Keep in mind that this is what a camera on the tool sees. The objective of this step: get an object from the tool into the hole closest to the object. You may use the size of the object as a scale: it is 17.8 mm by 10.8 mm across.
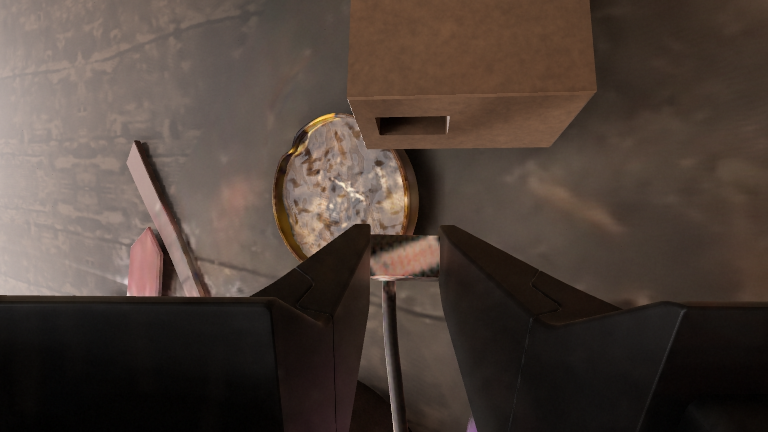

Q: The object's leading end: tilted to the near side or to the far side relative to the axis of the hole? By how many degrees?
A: Far side, 4 degrees

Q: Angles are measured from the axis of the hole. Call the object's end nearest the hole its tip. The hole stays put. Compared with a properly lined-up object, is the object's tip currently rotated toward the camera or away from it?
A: The tip is rotated 4° away from the camera.

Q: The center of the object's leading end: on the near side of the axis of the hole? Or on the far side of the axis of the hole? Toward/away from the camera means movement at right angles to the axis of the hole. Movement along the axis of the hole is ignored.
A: Far side

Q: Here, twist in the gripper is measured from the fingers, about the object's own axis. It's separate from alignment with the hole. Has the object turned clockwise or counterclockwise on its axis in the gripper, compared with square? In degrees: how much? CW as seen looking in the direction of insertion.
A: Counterclockwise, 7 degrees

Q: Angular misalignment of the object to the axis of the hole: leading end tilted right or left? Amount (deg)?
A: Right, 1 degree

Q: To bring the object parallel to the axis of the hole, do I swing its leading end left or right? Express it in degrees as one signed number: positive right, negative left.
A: -1

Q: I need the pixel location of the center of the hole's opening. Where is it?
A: [412, 126]

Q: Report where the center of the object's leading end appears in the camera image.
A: [404, 238]

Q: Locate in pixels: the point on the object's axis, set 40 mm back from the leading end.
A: [399, 406]

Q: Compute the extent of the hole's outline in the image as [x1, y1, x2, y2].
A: [374, 115, 449, 135]

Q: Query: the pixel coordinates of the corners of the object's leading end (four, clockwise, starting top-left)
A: [367, 233], [439, 235], [438, 243], [372, 242]

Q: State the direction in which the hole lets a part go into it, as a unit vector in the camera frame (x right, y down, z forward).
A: [0.02, -0.98, 0.19]

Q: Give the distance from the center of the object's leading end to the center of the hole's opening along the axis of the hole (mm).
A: 30 mm

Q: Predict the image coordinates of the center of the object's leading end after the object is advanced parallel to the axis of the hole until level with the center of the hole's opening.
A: [405, 129]

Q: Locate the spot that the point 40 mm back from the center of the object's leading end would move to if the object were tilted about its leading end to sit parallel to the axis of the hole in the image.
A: [402, 404]
